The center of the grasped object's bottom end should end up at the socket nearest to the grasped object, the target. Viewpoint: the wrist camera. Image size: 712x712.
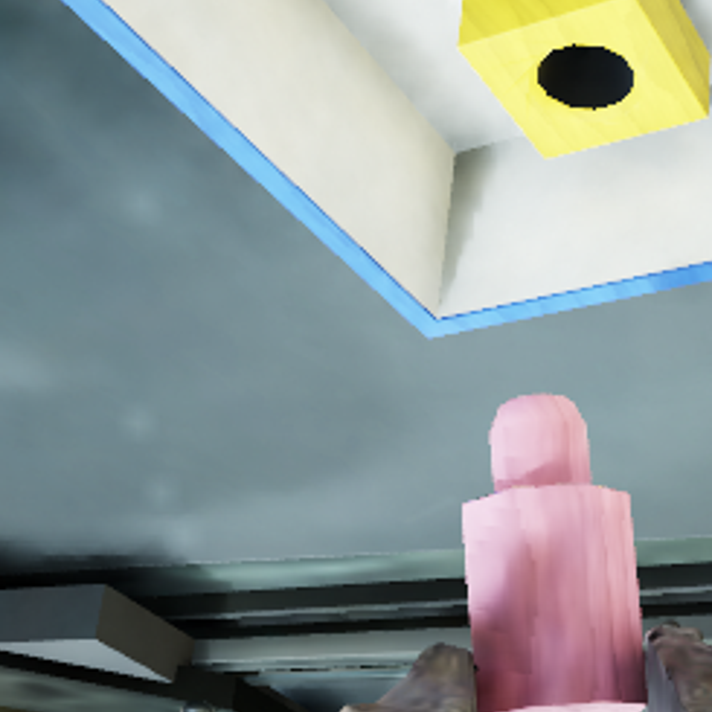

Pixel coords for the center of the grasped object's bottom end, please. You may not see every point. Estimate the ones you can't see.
x=535, y=405
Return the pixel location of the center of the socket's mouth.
x=585, y=84
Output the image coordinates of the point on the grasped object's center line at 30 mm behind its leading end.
x=559, y=686
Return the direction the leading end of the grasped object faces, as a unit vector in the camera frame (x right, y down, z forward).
[-0.08, -0.98, 0.21]
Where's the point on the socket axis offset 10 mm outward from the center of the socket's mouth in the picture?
x=580, y=156
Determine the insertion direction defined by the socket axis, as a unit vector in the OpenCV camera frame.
[0.07, -0.93, 0.36]
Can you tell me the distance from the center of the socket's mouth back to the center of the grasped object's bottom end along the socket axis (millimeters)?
41.6 mm
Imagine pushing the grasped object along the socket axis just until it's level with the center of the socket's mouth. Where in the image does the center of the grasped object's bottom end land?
x=562, y=85
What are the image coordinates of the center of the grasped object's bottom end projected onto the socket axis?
x=561, y=405
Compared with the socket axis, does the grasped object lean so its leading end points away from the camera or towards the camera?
Towards
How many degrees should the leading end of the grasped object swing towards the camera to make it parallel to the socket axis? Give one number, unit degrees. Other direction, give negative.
-9
